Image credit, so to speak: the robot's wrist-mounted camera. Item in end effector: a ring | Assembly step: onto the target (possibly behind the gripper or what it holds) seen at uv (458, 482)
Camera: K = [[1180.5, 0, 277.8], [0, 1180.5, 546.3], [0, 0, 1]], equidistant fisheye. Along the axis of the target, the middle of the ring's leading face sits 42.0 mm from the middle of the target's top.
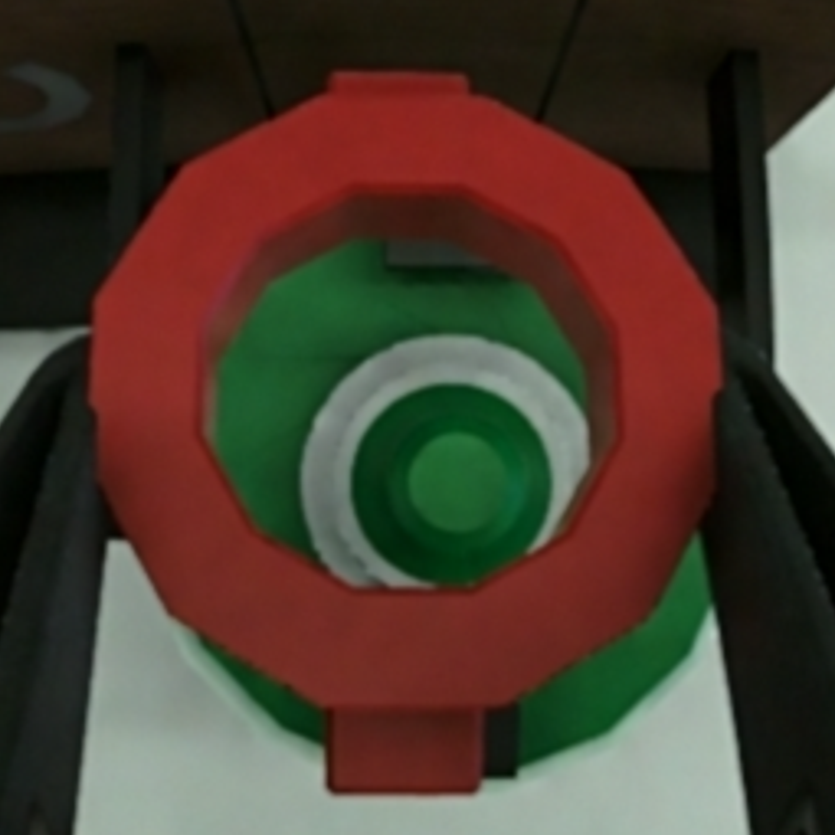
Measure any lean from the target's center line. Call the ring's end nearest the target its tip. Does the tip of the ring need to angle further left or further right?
Further right
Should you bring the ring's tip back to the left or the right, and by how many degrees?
The right, 3°
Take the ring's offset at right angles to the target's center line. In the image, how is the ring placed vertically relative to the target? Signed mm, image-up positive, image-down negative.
+6.6 mm
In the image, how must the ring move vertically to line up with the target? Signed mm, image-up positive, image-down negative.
-6.6 mm
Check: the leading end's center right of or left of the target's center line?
left
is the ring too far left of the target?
yes
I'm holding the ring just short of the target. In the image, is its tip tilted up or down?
Down
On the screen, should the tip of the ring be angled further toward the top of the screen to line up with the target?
Yes
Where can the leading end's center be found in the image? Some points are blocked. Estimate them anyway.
x=402, y=414
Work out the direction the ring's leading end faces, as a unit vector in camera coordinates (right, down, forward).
[0.04, 0.13, 0.99]
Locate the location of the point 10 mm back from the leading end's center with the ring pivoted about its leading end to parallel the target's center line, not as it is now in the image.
x=403, y=407
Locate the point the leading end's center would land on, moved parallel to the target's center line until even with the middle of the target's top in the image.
x=400, y=435
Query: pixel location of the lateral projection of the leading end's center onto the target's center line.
x=479, y=476
